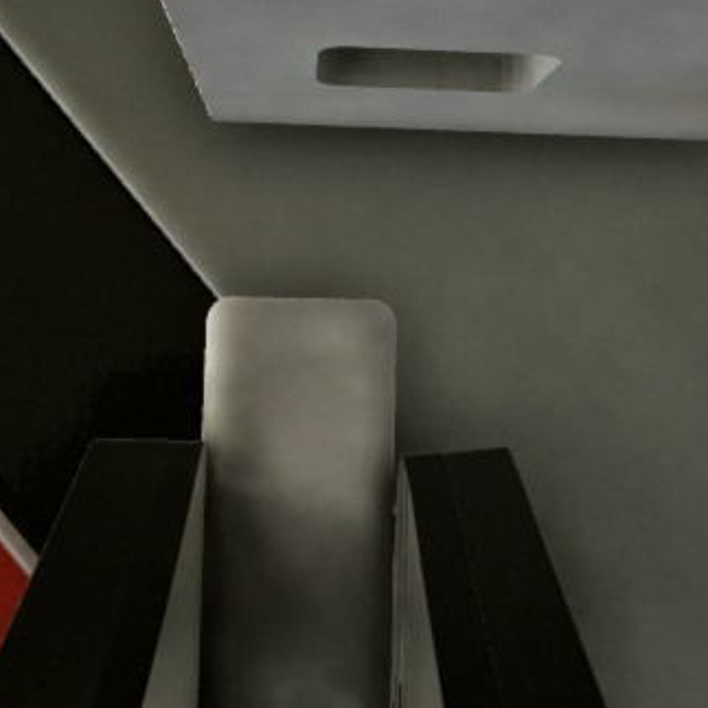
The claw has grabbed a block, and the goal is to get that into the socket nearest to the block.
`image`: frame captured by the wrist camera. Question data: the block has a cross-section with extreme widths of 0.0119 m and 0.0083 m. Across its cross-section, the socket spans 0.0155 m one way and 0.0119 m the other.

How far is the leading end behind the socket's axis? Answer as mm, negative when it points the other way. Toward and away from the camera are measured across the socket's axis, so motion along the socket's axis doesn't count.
-0.4
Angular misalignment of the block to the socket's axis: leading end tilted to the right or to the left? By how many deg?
Left, 1 deg
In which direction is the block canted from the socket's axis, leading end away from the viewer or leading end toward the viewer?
Away
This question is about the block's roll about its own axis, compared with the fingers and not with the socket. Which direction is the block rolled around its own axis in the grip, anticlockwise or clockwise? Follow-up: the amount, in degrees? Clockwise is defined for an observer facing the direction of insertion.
Anticlockwise, 1 deg
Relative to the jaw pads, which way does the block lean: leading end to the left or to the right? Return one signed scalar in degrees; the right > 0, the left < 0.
0
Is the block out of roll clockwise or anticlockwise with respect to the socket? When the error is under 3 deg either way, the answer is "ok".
ok
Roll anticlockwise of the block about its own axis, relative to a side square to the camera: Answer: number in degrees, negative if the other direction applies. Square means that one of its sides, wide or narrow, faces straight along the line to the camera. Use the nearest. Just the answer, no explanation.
0
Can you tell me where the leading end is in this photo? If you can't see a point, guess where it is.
(302, 302)
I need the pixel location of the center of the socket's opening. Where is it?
(432, 71)
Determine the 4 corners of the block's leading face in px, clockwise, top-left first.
(205, 293), (398, 298), (388, 310), (216, 306)
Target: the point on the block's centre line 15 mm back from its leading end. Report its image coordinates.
(296, 537)
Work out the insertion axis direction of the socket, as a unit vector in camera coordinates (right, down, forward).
[0.03, -1.00, 0.07]
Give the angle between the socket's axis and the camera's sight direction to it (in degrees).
77 deg
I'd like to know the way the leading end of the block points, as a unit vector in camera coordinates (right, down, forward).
[0.02, -0.99, 0.16]
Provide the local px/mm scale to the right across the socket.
14.9
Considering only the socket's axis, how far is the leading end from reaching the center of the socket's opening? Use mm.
15.7 mm
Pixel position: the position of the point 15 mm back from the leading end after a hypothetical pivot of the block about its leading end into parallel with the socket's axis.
(294, 534)
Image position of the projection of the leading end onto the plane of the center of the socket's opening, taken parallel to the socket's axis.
(310, 66)
